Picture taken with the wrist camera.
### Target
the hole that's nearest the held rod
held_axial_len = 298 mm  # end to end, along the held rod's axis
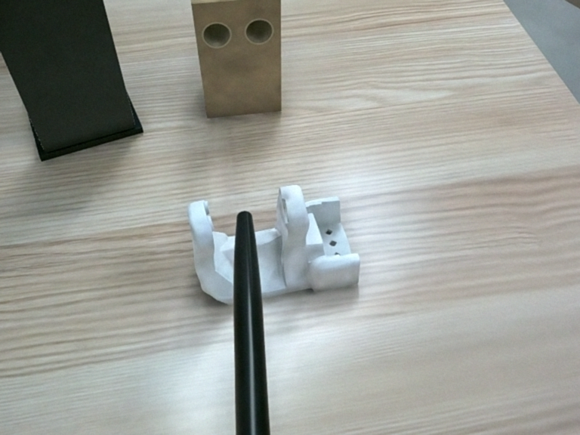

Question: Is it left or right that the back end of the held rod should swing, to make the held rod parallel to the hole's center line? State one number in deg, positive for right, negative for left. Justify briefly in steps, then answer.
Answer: Leading end at (244, 214)
50 mm back along its center line: (248, 304)
If it were straight, that would be at (257, 311)
The difference has a component of 8.4 px left
At about 2.52 px/mm, that's 8.4 / 2.52 = 3.3 mm
Its back end leans asin(3.3 / 50) = 4° that way, so its leading end points right
Final answer: 4
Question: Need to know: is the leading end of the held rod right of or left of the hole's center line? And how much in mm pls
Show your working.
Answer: Leading end at (244, 214), hole at (216, 35)
Gap along the axis ≈ 135.4 mm
Pushed straight in, it lands at (220, 35)
Its miss has a component of 3.4 px right
Scale that way ≈ 1.7 px/mm
Offset = 3.4 / 1.7 = 2.0 mm
Final answer: right, 2.0 mm
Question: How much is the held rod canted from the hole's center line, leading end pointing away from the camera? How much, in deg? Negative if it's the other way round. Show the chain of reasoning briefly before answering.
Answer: Leading end at (244, 214)
50 mm back along its center line: (248, 304)
If it were straight, that would be at (257, 311)
The difference has a component of 7.0 px towards the camera
At about 1.23 px/mm, that's 7.0 / 1.23 = 5.7 mm
Its back end leans asin(5.7 / 50) = 7° that way, so its leading end points away from the camera
Final answer: 7
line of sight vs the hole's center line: 35°
